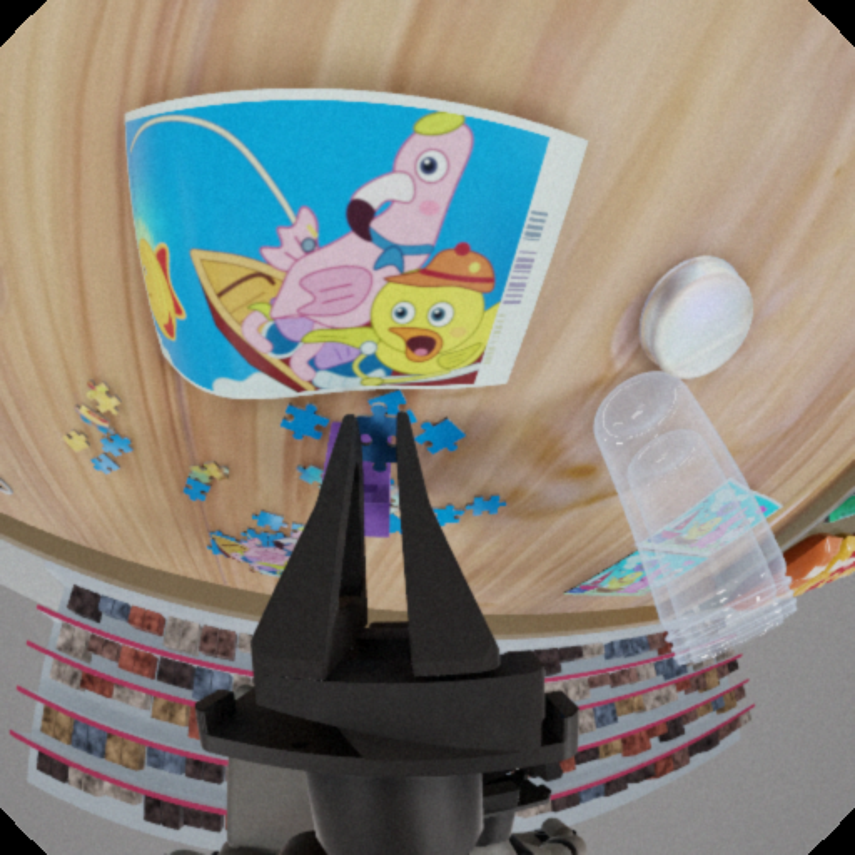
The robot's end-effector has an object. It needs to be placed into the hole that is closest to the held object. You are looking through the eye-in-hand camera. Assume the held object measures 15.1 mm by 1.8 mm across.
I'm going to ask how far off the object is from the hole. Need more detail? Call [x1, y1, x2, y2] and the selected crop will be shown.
[300, 350, 470, 520]
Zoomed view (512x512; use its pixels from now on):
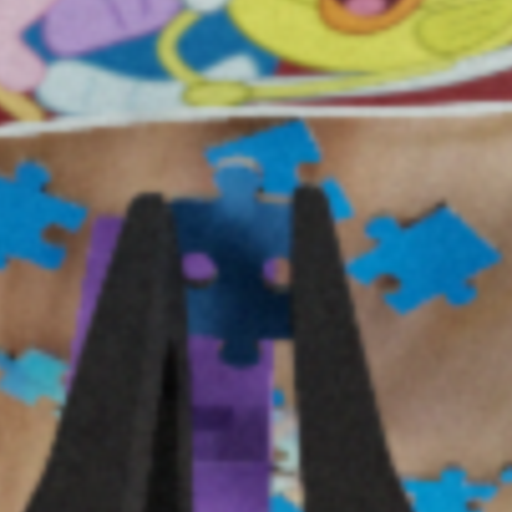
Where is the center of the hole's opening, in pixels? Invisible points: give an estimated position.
(166, 417)
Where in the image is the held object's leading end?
(240, 363)
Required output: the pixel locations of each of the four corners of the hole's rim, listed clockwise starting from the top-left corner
(103, 402), (233, 407), (231, 431), (100, 427)
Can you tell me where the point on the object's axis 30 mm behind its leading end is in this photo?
(238, 160)
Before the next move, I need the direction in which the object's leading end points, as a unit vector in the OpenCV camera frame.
[-0.07, 0.80, 0.60]
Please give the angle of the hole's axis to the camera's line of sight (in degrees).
36°
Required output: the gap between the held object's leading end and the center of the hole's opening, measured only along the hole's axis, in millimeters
12.1 mm
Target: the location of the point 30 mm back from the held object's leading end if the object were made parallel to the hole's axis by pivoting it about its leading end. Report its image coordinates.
(239, 186)
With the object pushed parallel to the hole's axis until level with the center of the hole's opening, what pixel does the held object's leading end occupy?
(241, 420)
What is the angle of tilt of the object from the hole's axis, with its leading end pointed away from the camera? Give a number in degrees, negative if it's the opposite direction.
-9
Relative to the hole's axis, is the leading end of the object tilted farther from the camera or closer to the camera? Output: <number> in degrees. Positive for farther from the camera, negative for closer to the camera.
-9
